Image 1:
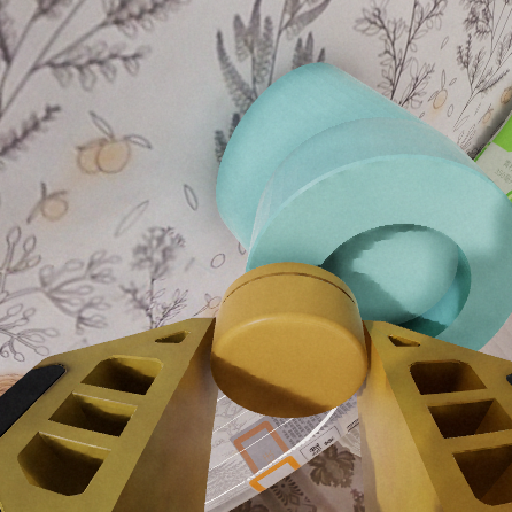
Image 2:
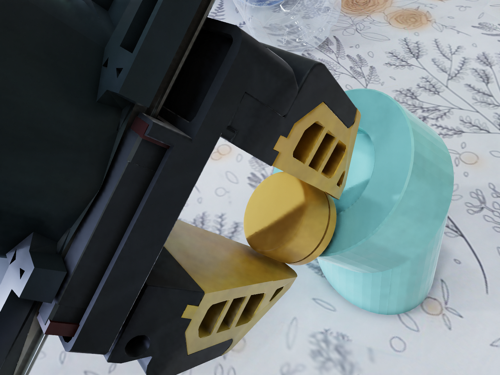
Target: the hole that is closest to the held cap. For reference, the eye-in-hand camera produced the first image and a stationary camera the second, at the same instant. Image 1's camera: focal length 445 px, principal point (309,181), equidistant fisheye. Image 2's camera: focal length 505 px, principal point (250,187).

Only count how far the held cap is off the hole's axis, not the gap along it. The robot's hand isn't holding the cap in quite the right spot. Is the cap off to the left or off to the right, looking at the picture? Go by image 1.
It's off to the left.
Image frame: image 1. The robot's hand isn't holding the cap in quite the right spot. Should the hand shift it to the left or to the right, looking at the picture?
It should shift it to the right.
